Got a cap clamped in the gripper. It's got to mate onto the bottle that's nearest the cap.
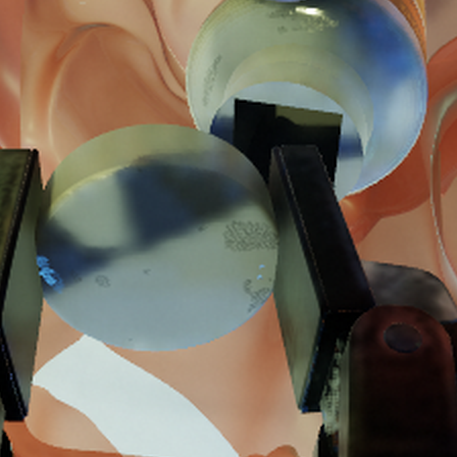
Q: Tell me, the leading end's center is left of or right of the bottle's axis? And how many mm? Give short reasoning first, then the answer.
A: Leading end at (155,225), bottle at (284,152)
Gap along the axis ≈ 28.5 mm
Pushed straight on, it lands at (204,137)
Its miss has a component of 79.6 px left
Scale that way ≈ 5.03 px/mm
Offset = 79.6 / 5.03 = 15.8 mm
=> 15.8 mm left
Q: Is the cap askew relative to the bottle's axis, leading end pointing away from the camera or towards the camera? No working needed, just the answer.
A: away
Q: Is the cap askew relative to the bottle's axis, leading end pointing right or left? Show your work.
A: Leading end at (155,225)
10 mm back along its center line: (157,265)
If it were straight, that would be at (134,264)
The difference has a component of 21.2 px right
At about 6.39 px/mm, that's 21.2 / 6.39 = 3.3 mm
Its tail end leans asin(3.3 / 10) = 19° that way, so its leading end points left
=> left
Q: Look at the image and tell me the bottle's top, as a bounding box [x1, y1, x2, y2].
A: [208, 81, 363, 214]
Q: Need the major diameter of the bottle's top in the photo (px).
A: 158
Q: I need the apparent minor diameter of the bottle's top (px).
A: 129
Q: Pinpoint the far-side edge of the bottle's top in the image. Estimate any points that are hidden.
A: (257,207)
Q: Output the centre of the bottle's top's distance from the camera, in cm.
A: 13.2 cm
